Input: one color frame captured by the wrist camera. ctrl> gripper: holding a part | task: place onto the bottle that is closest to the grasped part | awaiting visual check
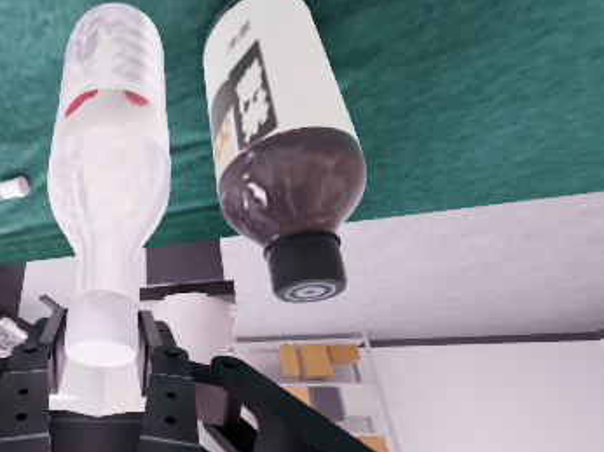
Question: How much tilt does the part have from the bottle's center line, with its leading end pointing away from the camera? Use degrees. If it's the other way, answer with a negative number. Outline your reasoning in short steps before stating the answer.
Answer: If it were straight, the part would be seen about 71° from end-on
It's seen about 61° from end-on
Its tail end leans 71 - 61 = 10° nearer to the camera, so its leading end points further from the camera
Final answer: 10
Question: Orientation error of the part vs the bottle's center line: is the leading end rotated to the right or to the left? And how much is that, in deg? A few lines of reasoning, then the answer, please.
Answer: Leading end at (103, 309)
20 mm back along its center line: (101, 350)
If it were straight, that would be at (101, 352)
The difference has a component of 0.0 px to the right
At about 2.32 px/mm, that's 0.0 / 2.32 = 0.0 mm
Its tail end leans asin(0.0 / 20) = 0° that way
Final answer: 0 deg
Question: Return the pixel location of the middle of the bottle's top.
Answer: (104, 299)
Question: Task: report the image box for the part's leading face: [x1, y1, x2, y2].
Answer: [65, 289, 140, 325]
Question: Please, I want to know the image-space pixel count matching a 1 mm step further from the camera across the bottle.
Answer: 0.8
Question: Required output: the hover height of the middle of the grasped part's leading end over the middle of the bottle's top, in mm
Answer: 5.3 mm
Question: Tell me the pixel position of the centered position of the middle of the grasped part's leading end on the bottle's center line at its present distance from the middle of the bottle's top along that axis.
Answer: (103, 309)
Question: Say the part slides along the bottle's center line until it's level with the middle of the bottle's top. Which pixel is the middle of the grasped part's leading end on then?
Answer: (103, 298)
